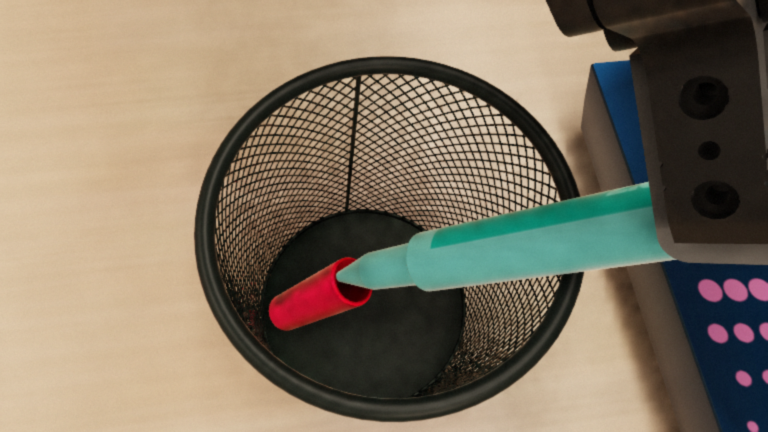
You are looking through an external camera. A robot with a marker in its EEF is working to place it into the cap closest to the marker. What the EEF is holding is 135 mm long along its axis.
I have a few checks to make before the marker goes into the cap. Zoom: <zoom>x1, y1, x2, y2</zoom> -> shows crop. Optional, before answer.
<zoom>240, 210, 400, 370</zoom>
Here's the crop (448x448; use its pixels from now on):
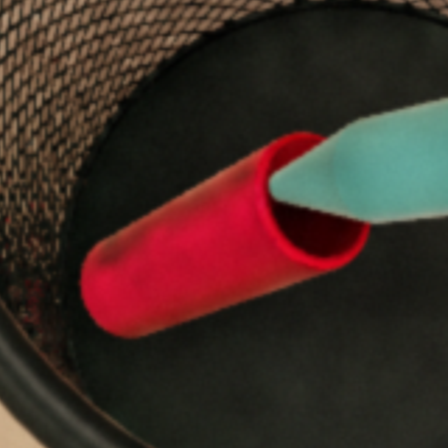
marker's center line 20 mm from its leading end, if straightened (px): (389, 133)
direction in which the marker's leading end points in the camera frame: [-0.71, 0.19, 0.68]
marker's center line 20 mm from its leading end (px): (406, 164)
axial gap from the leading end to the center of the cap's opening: 3.5 mm
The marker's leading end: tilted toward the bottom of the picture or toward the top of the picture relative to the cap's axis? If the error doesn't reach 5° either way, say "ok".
up
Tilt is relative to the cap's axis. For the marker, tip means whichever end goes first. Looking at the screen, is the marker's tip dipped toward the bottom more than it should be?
No
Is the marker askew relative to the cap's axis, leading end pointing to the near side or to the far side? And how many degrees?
near side, 2°
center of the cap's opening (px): (317, 199)
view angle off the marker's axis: 42°
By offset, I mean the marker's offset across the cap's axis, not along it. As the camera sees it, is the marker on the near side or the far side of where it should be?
the near side
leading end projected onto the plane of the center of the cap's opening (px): (259, 195)
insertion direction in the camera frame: [-0.63, 0.35, 0.70]
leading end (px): (277, 187)
